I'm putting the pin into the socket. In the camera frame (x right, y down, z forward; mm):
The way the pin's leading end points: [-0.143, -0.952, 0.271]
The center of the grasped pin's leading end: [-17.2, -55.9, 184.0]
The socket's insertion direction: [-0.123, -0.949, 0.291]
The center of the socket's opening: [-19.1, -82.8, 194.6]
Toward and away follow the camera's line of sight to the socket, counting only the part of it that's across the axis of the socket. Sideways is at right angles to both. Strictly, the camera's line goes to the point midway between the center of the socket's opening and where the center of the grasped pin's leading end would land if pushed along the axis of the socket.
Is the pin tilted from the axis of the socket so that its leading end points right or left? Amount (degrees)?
Left, 1 deg
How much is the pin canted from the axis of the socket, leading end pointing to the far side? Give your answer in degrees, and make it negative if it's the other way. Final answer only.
-1
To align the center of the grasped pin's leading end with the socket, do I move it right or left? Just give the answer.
Right
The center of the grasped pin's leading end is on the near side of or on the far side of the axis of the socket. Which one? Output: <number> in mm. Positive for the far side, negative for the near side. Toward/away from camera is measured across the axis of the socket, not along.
-2.2
